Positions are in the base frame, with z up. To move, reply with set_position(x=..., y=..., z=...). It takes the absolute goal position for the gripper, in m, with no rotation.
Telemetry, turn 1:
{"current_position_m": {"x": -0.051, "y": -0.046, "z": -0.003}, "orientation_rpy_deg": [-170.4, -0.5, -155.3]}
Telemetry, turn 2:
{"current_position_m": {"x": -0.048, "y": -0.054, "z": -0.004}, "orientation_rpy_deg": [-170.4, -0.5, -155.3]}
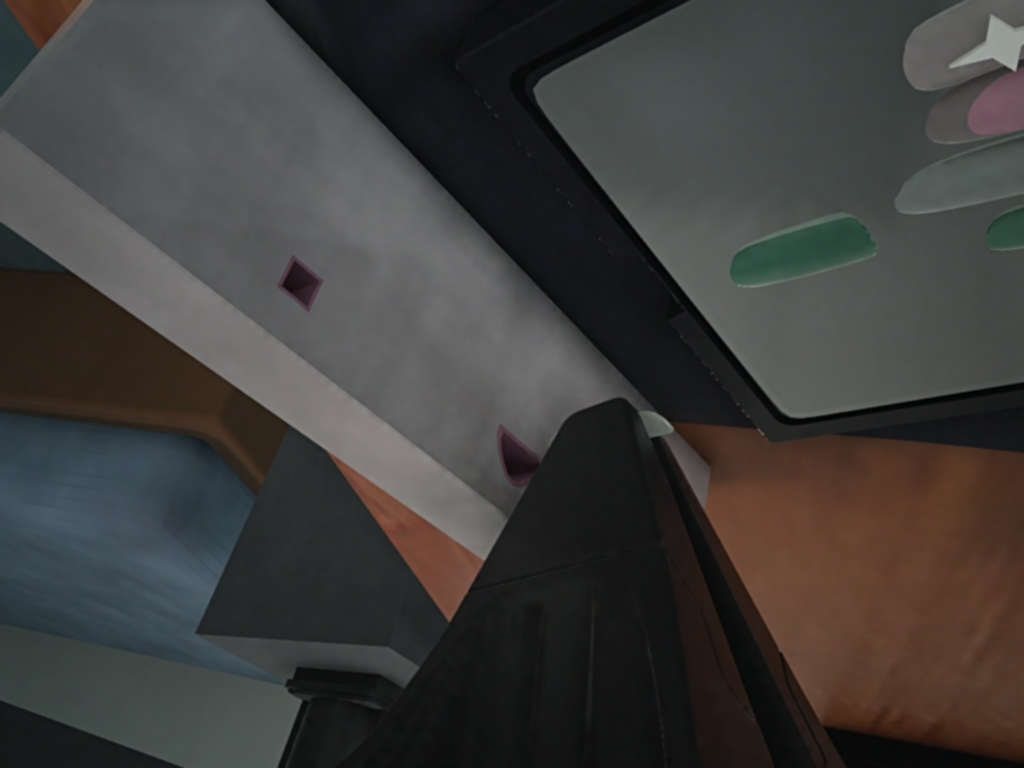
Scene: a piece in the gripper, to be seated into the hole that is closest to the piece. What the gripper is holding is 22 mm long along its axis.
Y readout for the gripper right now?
-0.054
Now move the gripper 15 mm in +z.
set_position(x=-0.048, y=-0.054, z=0.011)
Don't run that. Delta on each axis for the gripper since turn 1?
{"x": 0.003, "y": -0.008, "z": -0.001}
